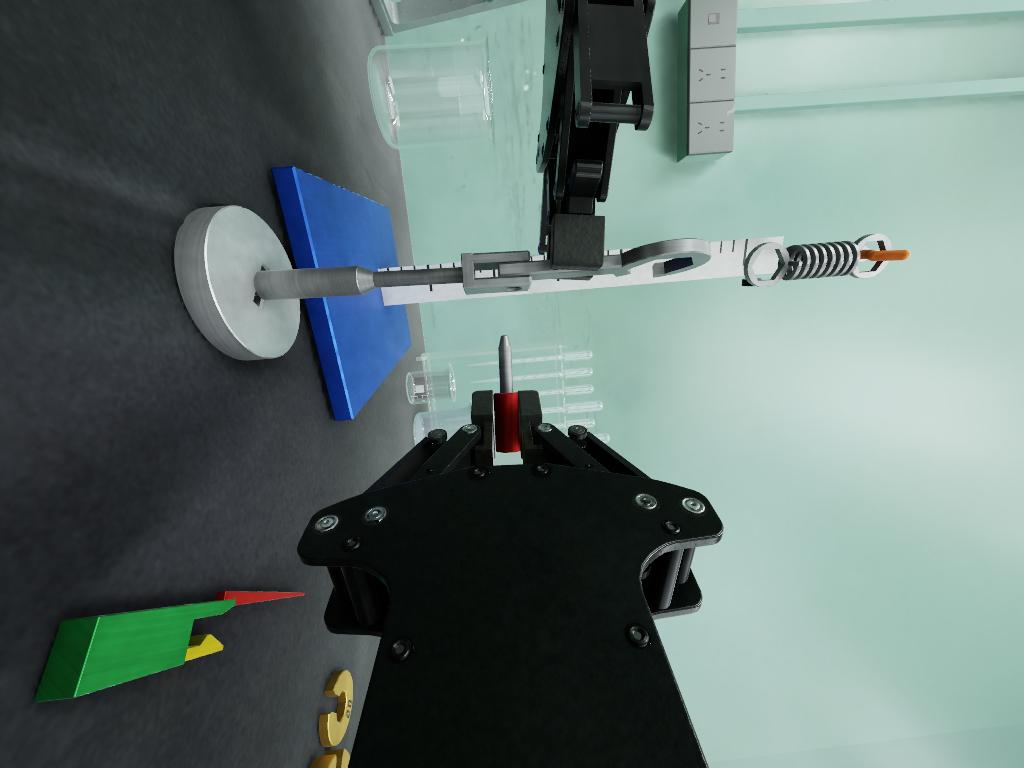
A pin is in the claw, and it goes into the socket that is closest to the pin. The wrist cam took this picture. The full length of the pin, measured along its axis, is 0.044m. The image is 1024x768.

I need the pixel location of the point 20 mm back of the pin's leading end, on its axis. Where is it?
[506, 388]
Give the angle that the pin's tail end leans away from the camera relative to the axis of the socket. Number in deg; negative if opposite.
-1
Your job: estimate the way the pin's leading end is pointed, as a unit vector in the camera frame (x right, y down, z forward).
[-0.04, -1.00, 0.00]
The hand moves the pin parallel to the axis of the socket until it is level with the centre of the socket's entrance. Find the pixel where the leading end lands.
[501, 286]
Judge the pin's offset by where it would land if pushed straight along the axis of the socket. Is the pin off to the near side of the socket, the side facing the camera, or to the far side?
near
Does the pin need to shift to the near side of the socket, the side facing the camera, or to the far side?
far
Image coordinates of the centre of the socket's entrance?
[513, 288]
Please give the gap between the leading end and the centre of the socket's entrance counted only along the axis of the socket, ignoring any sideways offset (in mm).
18.5
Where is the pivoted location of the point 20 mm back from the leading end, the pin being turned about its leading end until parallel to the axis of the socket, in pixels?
[507, 388]
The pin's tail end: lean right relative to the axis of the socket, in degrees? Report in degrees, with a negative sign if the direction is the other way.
-1
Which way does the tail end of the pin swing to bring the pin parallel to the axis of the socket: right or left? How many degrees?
1° right
